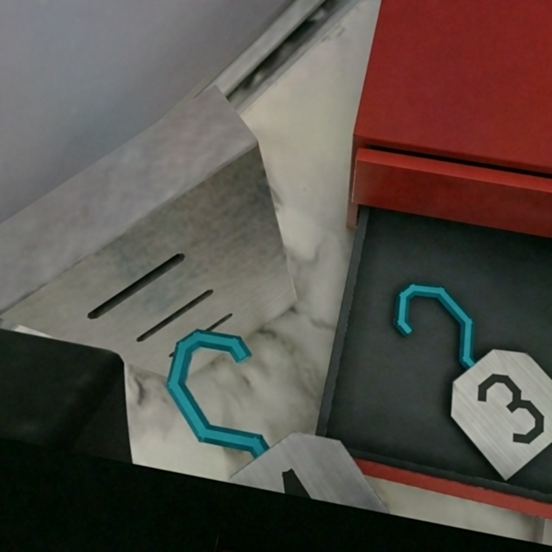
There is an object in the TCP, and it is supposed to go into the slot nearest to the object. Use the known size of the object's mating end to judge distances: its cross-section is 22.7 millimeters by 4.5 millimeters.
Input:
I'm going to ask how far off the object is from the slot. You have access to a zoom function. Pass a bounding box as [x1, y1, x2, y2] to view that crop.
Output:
[100, 272, 380, 552]
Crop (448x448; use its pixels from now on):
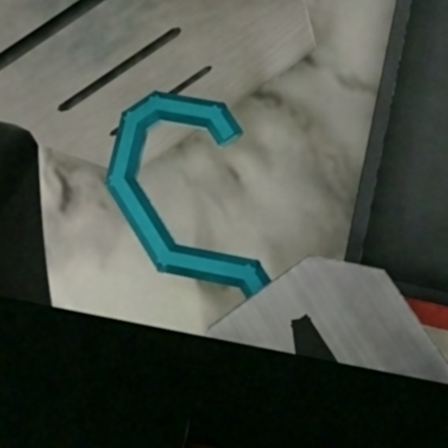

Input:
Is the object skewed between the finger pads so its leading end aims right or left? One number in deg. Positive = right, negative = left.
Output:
-45

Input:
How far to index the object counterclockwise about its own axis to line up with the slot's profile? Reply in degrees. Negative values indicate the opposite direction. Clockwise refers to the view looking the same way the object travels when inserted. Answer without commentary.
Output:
2

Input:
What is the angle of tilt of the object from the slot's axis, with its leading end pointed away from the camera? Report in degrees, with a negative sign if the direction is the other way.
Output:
3

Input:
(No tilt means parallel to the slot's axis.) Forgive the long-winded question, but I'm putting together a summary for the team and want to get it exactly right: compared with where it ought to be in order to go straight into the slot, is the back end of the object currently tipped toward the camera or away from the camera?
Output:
Toward

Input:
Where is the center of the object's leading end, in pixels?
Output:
[139, 102]

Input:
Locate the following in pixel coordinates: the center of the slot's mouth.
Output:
[120, 69]

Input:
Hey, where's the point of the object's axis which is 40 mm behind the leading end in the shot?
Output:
[277, 318]

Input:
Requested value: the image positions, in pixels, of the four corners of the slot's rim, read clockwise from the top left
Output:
[53, 108], [177, 24], [183, 32], [63, 113]

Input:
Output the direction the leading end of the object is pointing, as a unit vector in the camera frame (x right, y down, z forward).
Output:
[-0.56, -0.77, 0.30]

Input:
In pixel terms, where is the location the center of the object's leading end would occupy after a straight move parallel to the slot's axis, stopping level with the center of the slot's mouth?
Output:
[120, 72]

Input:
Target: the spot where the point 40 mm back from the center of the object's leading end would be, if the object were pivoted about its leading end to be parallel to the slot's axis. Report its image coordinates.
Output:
[277, 318]
